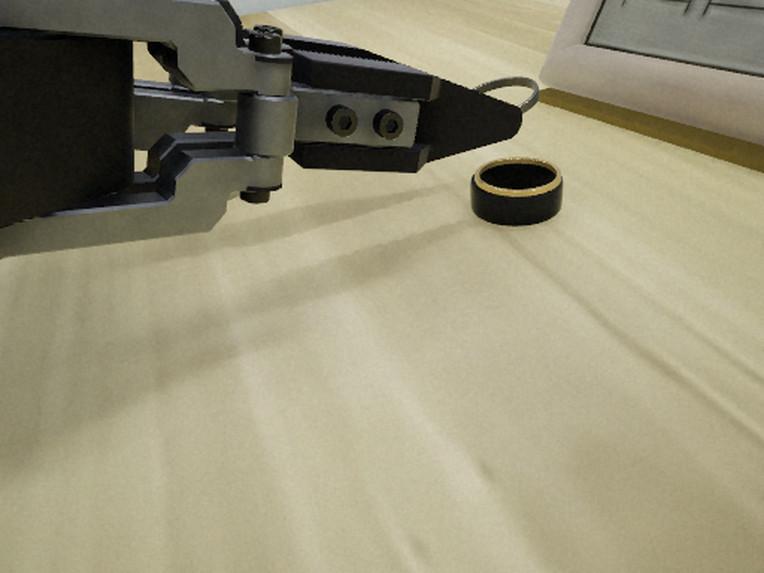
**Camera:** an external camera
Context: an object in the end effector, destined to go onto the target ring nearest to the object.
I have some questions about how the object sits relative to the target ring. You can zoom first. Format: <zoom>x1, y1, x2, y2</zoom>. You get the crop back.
<zoom>410, 10, 610, 210</zoom>
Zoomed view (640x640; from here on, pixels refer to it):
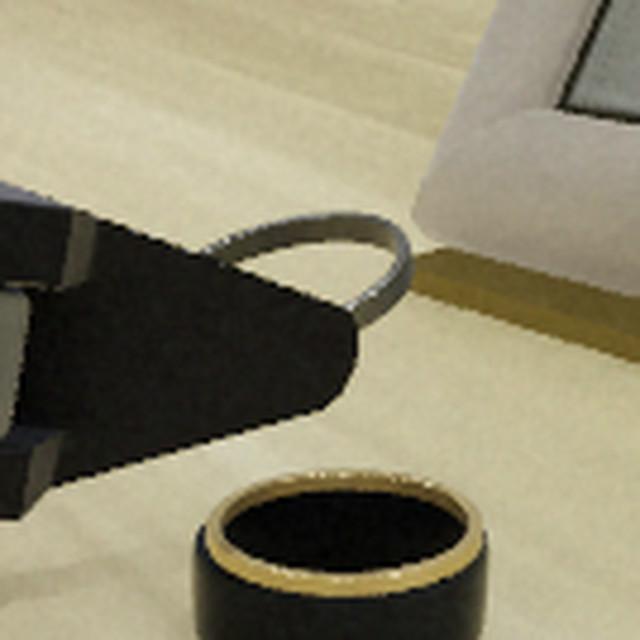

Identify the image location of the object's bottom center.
(281, 301)

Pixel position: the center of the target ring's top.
(343, 518)

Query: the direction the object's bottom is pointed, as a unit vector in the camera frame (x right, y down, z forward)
[0.31, 0.74, 0.59]

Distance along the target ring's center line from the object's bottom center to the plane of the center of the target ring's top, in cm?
1.4 cm

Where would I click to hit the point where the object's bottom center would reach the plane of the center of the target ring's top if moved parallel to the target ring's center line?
(281, 468)

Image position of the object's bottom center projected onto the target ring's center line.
(346, 344)

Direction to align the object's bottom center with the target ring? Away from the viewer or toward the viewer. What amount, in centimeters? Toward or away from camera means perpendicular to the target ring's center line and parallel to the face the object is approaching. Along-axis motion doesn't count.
Toward, 1.1 cm

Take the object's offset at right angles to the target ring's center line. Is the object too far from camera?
Yes

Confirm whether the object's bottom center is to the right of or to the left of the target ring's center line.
Left

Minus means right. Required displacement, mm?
-5 mm

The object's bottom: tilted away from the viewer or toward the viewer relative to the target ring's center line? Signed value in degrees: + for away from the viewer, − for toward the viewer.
8

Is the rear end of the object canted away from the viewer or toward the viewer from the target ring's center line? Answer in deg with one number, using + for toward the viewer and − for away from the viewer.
8

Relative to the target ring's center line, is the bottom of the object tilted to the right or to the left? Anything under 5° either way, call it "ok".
Right

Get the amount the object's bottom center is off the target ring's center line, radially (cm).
1.2 cm
